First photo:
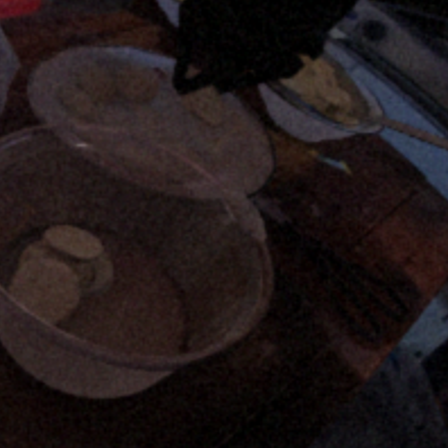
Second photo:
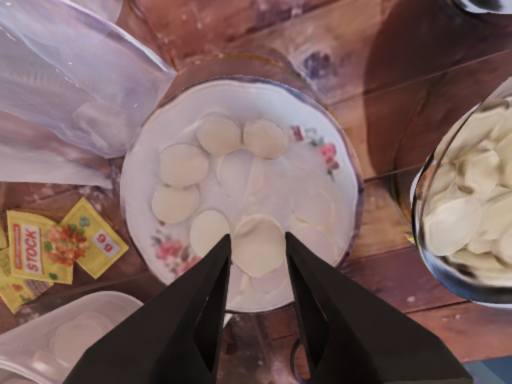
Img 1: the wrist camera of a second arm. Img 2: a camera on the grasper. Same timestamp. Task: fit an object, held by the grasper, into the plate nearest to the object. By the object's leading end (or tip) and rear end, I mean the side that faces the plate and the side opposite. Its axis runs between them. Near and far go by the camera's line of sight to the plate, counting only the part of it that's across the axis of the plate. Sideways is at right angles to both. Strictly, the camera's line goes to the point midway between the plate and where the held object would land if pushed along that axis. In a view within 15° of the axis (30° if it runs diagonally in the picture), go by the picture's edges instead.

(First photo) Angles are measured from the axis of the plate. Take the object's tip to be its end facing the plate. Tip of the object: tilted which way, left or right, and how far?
13° to the left

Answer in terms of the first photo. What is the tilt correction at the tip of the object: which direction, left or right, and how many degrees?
Right, 13°

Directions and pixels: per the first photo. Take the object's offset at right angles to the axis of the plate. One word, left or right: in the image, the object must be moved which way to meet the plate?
left

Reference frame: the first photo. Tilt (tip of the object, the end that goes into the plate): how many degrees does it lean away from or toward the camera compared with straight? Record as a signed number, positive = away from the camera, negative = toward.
14°

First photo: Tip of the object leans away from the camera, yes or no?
Yes
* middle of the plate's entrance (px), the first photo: (160, 115)
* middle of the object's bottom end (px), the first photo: (198, 98)
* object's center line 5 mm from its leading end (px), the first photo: (201, 95)
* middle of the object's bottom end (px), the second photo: (258, 246)
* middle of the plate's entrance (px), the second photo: (238, 214)
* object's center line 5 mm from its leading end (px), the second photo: (258, 251)
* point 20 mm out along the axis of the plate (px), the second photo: (234, 222)
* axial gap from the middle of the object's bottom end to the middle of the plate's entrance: 29.0 mm
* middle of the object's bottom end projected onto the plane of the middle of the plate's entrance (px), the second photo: (259, 231)
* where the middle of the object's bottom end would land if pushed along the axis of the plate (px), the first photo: (188, 125)

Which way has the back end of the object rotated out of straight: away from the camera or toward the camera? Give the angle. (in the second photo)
Away from the camera, 19°

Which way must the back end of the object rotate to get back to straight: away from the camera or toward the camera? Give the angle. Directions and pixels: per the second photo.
Toward the camera, 19°
